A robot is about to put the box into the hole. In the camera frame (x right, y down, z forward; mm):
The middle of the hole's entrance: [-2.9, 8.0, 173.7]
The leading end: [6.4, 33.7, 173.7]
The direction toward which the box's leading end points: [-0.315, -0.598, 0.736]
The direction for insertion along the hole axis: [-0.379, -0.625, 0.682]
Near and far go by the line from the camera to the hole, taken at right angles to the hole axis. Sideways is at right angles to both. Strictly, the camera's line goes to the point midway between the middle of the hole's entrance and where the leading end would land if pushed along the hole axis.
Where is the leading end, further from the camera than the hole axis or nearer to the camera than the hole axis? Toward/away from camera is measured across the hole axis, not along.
Further
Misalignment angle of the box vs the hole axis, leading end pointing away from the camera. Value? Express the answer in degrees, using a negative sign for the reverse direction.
4
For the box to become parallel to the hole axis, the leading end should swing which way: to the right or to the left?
Left
